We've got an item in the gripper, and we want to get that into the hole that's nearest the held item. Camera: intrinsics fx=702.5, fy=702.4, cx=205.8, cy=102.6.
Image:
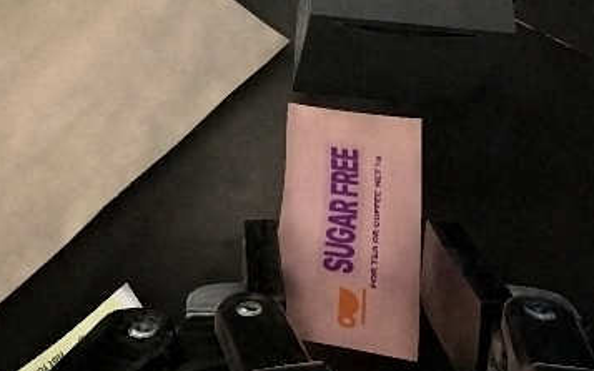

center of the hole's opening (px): [407, 32]
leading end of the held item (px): [354, 111]
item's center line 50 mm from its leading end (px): [345, 299]
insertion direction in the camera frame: [0.11, -0.88, 0.47]
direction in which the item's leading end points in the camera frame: [0.13, -0.88, 0.45]
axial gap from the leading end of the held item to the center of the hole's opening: 24 mm
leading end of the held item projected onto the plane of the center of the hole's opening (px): [355, 36]
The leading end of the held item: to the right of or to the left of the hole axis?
left
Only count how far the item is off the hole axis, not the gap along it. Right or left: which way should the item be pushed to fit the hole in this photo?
It should be pushed to the right.
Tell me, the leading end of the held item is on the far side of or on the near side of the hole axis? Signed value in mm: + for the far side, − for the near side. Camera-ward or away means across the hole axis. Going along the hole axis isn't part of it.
1
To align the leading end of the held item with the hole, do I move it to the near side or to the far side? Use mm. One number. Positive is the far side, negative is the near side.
-1
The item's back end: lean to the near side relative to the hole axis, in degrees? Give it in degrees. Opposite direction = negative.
-1
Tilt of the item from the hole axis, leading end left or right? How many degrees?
right, 2 degrees
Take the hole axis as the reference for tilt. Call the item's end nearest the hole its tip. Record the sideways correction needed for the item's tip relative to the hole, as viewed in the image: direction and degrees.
Left, 2°
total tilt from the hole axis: 2 degrees
